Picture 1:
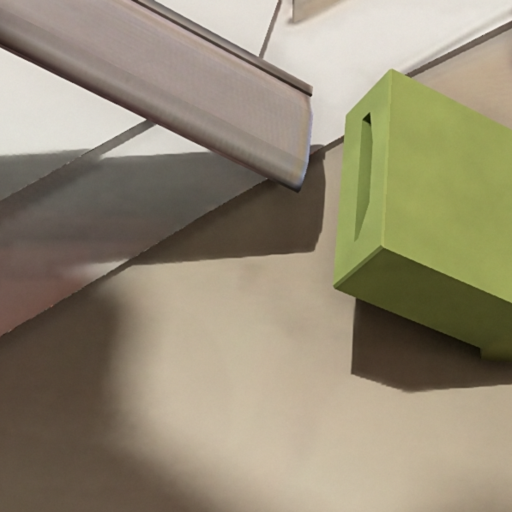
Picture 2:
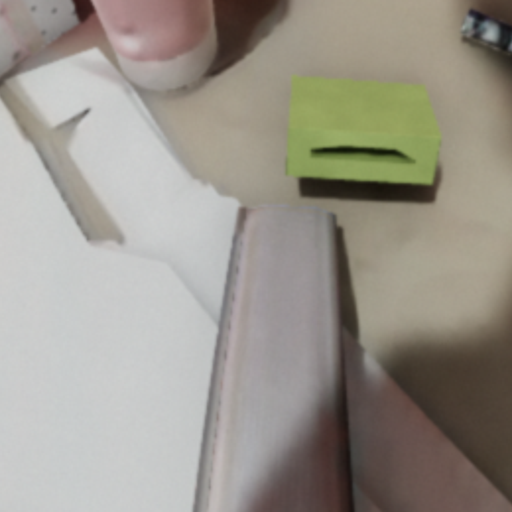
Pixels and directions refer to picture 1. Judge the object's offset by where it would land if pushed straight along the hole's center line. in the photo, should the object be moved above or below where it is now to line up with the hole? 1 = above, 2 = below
2

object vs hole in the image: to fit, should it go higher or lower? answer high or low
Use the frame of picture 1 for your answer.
low

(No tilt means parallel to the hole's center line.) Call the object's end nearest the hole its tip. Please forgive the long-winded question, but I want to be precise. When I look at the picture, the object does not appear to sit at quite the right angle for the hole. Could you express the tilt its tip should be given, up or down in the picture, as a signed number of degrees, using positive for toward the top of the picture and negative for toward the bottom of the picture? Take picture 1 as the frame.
+2°

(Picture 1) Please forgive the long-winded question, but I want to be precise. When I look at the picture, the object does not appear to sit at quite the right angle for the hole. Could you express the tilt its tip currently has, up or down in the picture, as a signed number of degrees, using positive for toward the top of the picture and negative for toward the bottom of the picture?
-2°

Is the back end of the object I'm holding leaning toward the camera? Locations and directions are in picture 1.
Yes.

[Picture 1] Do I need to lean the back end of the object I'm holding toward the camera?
No.

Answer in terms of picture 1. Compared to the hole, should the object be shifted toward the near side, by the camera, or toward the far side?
Toward the near side, 30.0 mm.

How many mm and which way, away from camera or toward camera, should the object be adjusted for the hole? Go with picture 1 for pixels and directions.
30.0 mm toward the camera.

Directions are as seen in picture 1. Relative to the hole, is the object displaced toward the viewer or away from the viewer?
Away from the viewer
